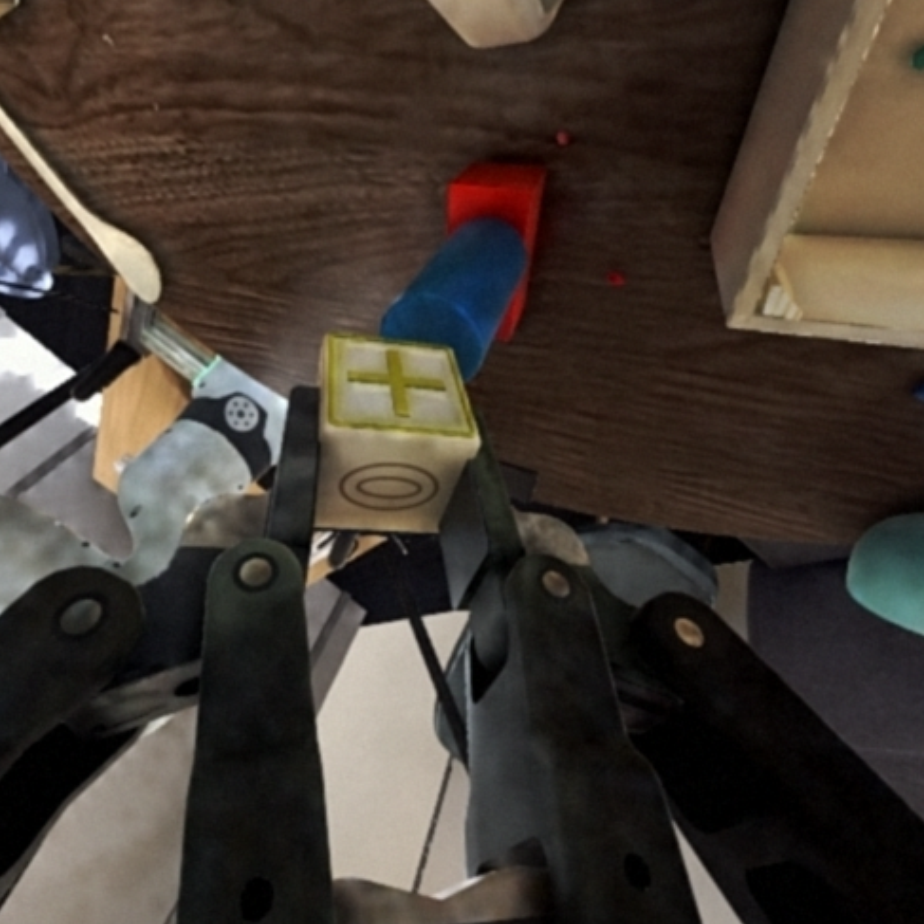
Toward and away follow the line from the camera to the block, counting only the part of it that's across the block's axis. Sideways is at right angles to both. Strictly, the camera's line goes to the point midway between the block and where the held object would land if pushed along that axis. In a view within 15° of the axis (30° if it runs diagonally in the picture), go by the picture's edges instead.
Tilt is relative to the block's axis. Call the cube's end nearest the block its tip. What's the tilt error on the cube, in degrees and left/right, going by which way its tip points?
24.0° left
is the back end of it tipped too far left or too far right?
right
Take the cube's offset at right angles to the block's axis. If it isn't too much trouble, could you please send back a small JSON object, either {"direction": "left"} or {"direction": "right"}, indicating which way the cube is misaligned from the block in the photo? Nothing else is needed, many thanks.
{"direction": "left"}
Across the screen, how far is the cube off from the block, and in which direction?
5 mm to the left
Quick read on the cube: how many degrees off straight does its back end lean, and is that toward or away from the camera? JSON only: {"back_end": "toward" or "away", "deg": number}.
{"back_end": "toward", "deg": 13.2}
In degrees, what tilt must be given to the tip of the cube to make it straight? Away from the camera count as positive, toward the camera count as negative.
-13.2°
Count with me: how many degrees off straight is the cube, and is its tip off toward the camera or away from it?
13.2 degrees, away from the camera.
